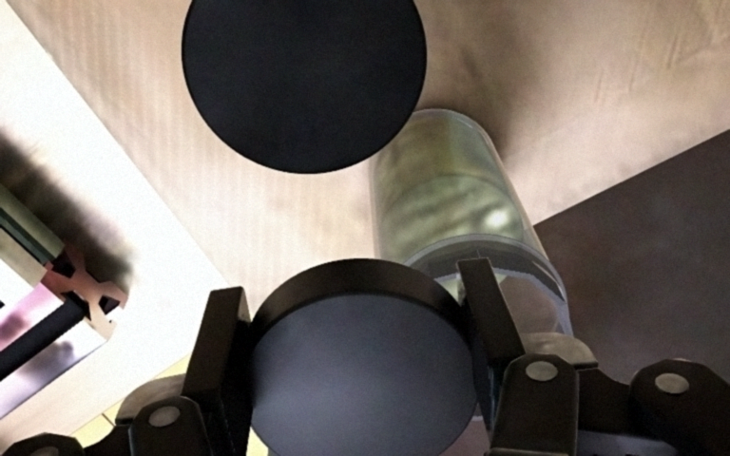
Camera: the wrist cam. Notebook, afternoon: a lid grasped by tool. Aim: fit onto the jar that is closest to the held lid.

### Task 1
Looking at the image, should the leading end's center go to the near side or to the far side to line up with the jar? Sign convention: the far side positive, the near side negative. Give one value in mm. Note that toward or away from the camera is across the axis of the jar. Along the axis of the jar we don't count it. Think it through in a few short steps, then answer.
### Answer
Leading end at [359, 356], jar at [479, 347]
Gap along the axis ≈ 6.6 mm
Pushed straight on, it lands at [358, 338]
Its miss has a component of 26.6 px to the near side
Scale that way ≈ 3.51 px/mm
Offset = 26.6 / 3.51 = 7.6 mm
Answer: 7.6
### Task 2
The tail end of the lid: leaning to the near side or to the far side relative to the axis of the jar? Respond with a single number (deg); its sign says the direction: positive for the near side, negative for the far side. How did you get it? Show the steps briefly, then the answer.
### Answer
Leading end at [359, 356]
10 mm back along its center line: [360, 385]
If it were straight, that would be at [360, 385]
The difference has a component of 0.1 px to the far side
At about 3.77 px/mm, that's 0.1 / 3.77 = 0.0 mm
Its tail end leans asin(0.0 / 10) = 0° that way
Answer: 0
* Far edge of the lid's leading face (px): [376, 440]
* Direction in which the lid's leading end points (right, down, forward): [-0.04, -0.46, 0.88]
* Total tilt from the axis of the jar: 0°
